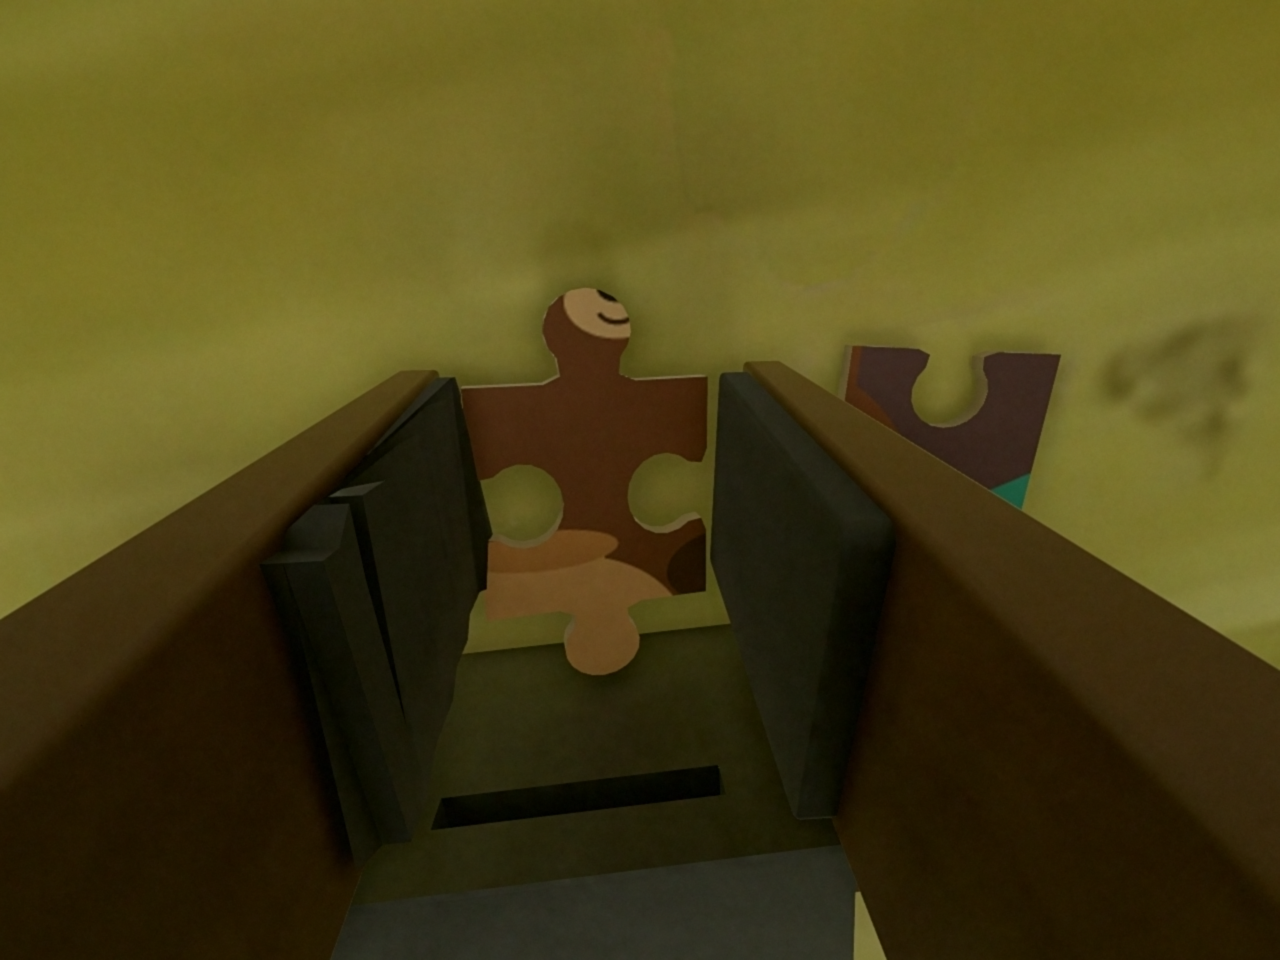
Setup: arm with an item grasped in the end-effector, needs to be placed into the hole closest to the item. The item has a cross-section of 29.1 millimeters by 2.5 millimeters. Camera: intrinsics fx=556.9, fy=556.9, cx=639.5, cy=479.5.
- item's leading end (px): (603, 669)
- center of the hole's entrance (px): (579, 796)
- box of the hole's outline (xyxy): [430, 764, 725, 830]
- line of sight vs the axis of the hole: 44 degrees
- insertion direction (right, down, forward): [0.09, 0.95, 0.29]
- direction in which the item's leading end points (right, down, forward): [0.03, 0.96, 0.27]
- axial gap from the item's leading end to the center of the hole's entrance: 1.7 mm
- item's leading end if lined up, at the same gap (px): (578, 783)
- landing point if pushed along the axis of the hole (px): (604, 679)
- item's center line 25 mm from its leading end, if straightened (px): (580, 499)

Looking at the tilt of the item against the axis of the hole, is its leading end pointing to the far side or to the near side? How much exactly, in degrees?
1 degree to the near side

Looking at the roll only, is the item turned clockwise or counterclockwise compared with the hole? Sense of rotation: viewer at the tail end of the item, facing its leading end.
counterclockwise

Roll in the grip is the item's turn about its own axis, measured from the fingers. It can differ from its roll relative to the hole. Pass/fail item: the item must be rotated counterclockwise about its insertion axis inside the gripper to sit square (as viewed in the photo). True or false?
False

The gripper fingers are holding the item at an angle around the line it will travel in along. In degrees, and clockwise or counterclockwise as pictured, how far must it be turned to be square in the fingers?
10 degrees, clockwise

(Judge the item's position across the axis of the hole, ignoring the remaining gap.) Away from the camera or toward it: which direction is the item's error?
Away from the camera.

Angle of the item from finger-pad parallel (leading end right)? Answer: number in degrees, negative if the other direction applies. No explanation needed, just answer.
0

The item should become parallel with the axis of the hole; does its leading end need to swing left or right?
right

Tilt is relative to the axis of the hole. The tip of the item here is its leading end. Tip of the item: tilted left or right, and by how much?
Left by 4°
